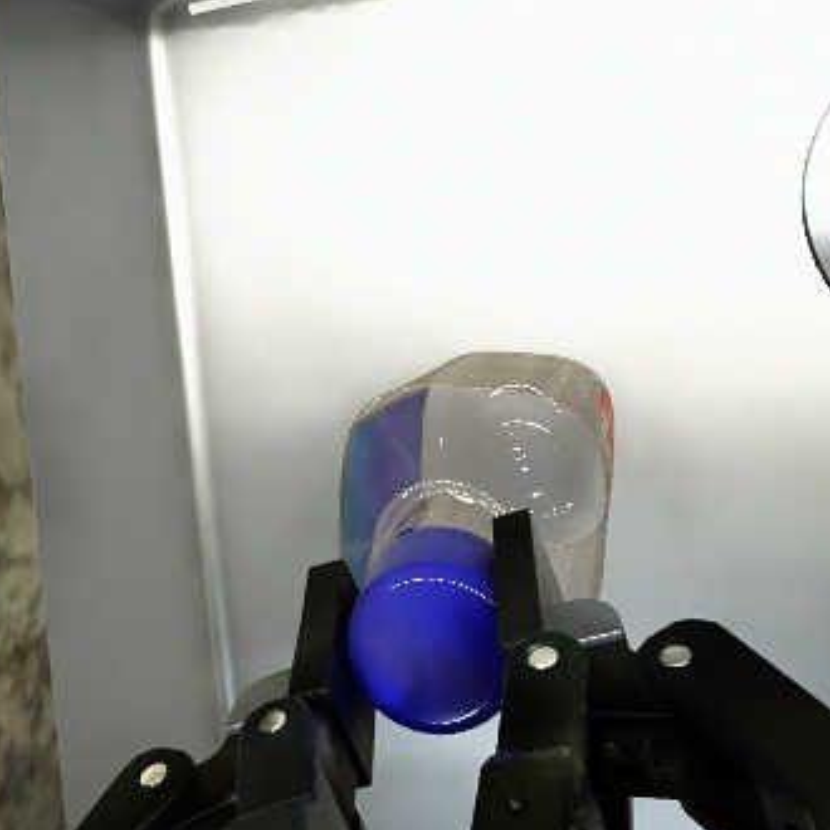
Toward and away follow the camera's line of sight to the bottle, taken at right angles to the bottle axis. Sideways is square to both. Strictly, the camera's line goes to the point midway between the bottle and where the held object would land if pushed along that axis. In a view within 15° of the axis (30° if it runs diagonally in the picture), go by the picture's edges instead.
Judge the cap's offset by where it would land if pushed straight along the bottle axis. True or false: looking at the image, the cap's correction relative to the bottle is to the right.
False
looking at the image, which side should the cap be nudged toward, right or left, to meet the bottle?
left
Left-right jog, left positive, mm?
5 mm
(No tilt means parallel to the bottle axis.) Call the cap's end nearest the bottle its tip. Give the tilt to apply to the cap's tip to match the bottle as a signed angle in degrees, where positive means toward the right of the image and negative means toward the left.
+6°
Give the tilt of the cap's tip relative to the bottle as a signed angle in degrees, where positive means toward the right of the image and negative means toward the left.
-6°
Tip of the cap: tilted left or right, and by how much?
Left by 6°
